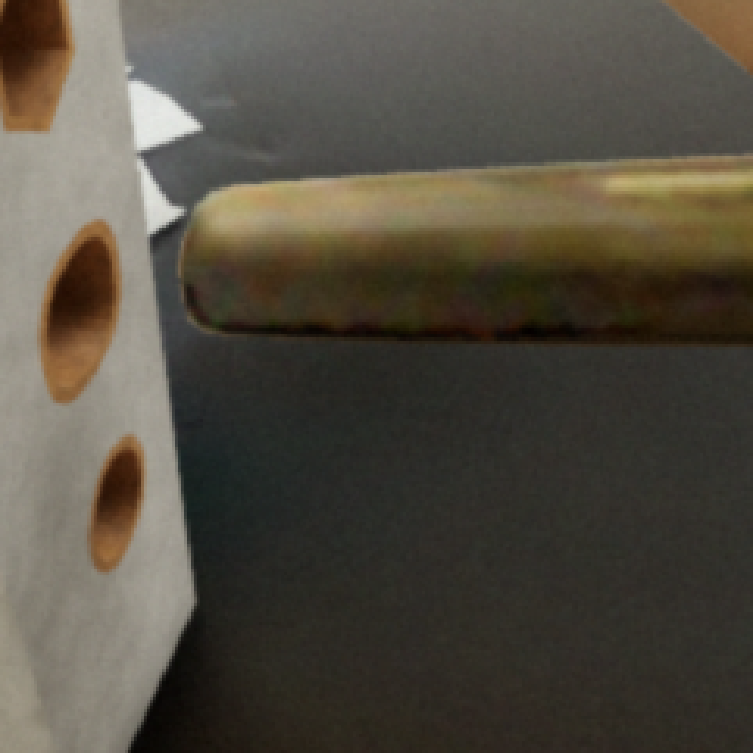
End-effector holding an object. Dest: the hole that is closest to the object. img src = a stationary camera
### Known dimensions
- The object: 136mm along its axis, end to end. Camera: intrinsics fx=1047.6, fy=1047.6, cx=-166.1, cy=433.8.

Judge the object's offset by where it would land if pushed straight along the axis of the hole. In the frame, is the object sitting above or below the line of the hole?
Above
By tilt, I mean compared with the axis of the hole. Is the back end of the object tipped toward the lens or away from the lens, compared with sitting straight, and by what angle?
Away from the lens, 7°
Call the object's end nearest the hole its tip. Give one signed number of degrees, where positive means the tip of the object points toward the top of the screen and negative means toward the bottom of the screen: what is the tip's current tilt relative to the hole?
-6
